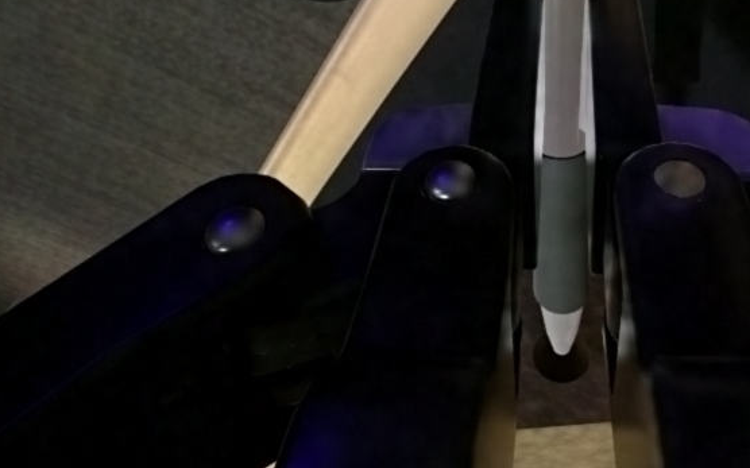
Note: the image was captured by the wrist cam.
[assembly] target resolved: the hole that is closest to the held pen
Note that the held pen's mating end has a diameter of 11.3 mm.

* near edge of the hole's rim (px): [561, 383]
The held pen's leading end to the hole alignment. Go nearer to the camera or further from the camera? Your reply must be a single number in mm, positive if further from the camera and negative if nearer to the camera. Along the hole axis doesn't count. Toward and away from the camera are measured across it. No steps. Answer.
-0.3
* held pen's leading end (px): [561, 347]
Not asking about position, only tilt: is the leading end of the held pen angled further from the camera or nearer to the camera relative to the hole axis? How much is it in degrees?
nearer, 7 deg
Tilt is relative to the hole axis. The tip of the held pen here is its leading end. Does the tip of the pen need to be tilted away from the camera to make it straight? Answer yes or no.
yes
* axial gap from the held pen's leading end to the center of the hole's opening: 2.4 mm
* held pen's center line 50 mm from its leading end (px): [562, 164]
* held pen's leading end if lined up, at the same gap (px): [561, 349]
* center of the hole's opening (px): [561, 354]
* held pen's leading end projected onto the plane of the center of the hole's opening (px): [561, 353]
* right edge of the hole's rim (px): [590, 356]
